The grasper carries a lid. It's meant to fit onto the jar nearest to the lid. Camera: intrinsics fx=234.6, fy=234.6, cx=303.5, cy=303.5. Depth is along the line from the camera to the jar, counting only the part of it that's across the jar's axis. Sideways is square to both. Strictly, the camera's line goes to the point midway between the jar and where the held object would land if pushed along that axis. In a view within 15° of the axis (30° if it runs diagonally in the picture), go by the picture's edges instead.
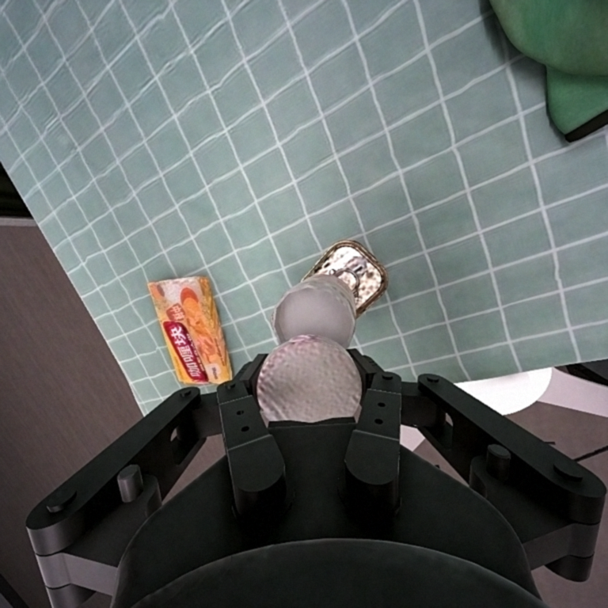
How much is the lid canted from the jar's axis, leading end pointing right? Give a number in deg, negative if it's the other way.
-11
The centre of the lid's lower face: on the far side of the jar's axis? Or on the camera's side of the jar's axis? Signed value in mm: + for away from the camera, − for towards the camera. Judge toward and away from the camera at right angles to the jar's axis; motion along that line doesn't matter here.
+25.1
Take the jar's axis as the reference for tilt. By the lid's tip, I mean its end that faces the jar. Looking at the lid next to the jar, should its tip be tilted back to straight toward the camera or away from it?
Its tip should be tilted back toward the camera.
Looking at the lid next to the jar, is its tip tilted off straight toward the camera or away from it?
Its tip is tilted off away from the camera.
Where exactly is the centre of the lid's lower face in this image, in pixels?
(308, 381)
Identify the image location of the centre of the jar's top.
(311, 326)
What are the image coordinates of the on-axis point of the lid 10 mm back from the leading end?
(309, 390)
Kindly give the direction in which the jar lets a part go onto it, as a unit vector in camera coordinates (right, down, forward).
[0.24, -0.27, 0.93]
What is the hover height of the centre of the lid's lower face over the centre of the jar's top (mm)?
13.1 mm
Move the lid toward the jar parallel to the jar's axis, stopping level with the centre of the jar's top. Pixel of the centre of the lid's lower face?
(313, 368)
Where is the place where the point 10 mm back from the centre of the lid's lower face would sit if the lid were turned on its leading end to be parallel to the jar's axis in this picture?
(304, 392)
